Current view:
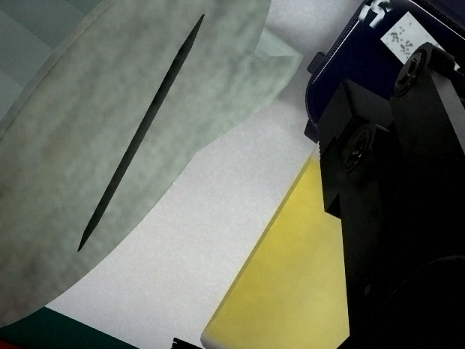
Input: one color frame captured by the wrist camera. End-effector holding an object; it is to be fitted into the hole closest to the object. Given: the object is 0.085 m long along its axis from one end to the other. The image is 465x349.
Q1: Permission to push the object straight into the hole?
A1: No. Swing the object's tail end 5 deg down in the image and 3 deg closer to the camera, pivoting on its leading end. Shift the object 2 mm closer to the camera. Then guide it straight in.
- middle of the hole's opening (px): [134, 145]
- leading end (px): [257, 241]
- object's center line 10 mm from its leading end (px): [305, 271]
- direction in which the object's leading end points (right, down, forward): [-0.85, -0.53, 0.02]
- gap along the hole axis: 28 mm
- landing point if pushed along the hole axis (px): [135, 147]
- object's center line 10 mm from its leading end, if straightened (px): [302, 275]
